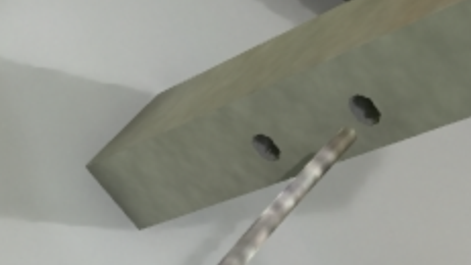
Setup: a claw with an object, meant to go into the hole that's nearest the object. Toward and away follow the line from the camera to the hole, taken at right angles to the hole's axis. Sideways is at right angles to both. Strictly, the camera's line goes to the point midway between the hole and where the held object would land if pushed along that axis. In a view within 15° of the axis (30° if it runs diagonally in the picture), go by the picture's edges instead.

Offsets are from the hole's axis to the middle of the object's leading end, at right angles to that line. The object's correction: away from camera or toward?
Away from the camera.
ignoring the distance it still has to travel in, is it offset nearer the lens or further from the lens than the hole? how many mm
nearer the lens, 2.7 mm
